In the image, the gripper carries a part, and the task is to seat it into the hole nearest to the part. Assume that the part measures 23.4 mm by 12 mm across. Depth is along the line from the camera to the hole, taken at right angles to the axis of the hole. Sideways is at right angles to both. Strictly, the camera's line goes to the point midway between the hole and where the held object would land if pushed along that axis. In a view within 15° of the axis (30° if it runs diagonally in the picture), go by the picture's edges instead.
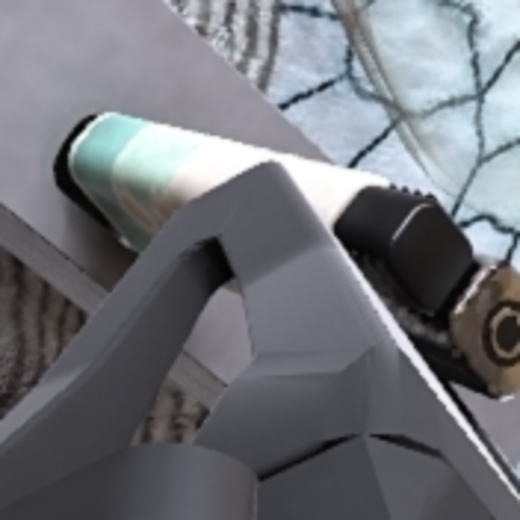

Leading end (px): [130, 184]
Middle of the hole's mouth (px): [120, 184]
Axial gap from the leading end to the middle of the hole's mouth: 1.8 mm
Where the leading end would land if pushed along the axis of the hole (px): [123, 182]
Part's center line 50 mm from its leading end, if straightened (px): [344, 257]
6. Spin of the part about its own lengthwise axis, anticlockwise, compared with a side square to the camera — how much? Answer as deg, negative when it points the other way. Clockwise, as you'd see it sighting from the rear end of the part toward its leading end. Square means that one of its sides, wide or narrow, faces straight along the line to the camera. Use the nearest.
-27
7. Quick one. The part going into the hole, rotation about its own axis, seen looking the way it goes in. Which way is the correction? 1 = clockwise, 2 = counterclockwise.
2
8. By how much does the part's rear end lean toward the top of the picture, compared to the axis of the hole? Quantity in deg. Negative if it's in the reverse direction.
0
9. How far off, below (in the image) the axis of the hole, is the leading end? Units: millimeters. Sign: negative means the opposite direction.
-0.3
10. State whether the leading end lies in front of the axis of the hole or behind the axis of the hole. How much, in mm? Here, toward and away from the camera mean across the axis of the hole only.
Behind, 0.4 mm
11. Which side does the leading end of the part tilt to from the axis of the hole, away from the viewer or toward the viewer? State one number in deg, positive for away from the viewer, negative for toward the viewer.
6
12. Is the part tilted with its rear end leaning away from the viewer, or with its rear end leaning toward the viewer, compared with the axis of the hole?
Toward
